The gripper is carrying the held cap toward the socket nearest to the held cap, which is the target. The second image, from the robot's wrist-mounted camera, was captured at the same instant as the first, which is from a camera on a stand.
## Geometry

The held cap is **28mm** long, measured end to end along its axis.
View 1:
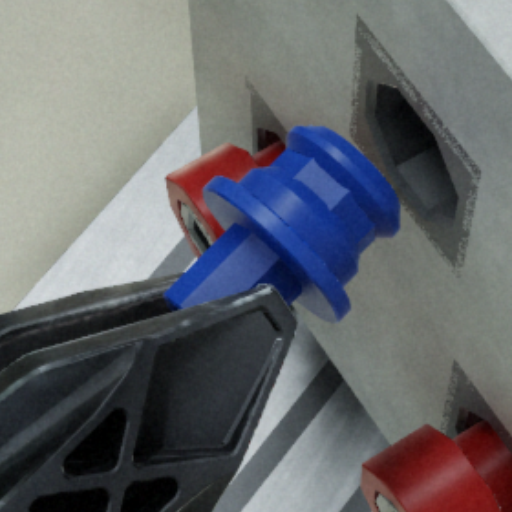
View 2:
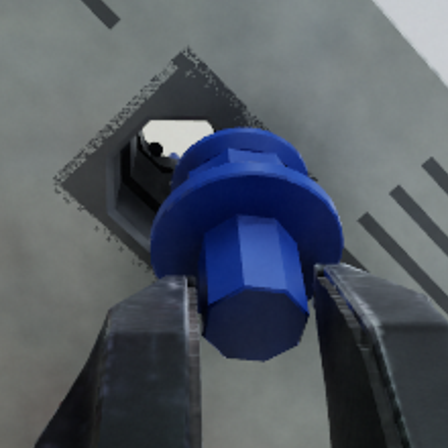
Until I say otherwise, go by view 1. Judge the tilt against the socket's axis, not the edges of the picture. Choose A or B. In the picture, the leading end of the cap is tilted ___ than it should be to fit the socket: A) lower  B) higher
B

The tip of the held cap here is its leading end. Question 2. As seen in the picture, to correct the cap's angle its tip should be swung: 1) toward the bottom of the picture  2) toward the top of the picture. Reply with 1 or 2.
1

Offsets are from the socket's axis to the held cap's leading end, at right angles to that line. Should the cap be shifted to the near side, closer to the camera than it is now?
No

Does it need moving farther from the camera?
Yes.

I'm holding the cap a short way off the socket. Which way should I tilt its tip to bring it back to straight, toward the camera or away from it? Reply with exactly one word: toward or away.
away

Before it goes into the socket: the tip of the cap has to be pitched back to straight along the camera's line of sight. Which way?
Away from the lens

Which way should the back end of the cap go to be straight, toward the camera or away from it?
Toward the camera, by 4°.

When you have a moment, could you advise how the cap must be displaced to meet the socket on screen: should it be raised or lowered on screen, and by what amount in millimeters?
Lowered, 1.6 mm
